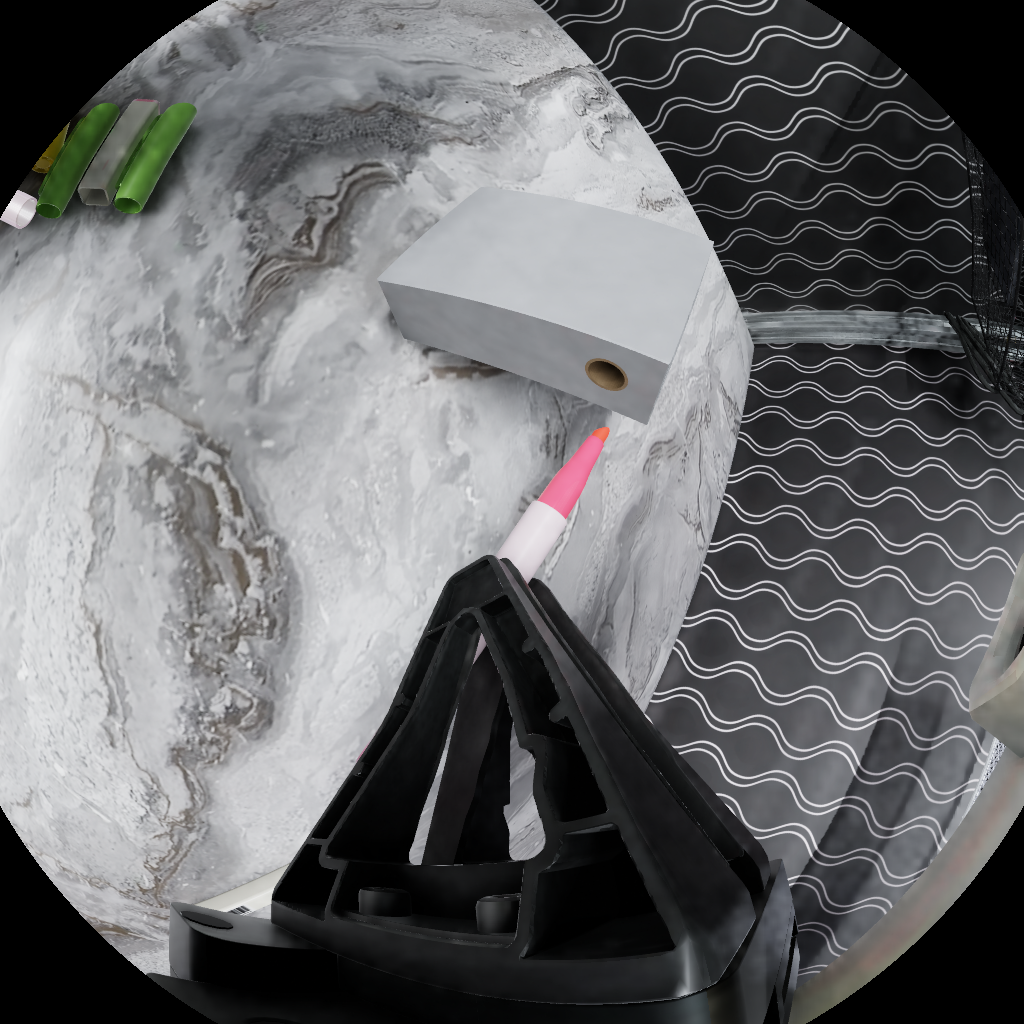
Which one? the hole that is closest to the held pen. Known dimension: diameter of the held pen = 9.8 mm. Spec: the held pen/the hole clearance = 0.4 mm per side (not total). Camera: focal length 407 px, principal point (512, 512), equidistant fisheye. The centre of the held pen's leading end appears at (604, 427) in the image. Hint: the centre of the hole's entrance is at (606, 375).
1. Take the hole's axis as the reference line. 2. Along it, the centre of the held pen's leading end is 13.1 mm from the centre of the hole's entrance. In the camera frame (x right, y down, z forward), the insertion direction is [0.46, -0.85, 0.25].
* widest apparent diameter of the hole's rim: 39 px
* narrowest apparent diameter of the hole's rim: 23 px
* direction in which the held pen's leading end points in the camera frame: [0.55, -0.80, 0.22]
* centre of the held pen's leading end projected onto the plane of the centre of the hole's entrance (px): (622, 391)
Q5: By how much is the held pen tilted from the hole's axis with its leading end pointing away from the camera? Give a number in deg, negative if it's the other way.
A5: -1
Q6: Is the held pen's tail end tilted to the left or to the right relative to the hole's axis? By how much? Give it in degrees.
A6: left, 6 degrees
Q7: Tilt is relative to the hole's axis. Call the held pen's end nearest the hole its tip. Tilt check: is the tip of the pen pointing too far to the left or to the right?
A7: right
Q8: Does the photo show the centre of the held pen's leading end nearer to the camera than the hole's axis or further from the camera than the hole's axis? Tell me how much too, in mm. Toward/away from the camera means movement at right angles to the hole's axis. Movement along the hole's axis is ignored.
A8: further, 3 mm
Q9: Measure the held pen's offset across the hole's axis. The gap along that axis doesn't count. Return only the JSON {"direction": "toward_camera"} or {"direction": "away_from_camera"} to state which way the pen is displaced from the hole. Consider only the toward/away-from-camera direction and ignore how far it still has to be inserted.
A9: {"direction": "away_from_camera"}
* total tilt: 6 degrees
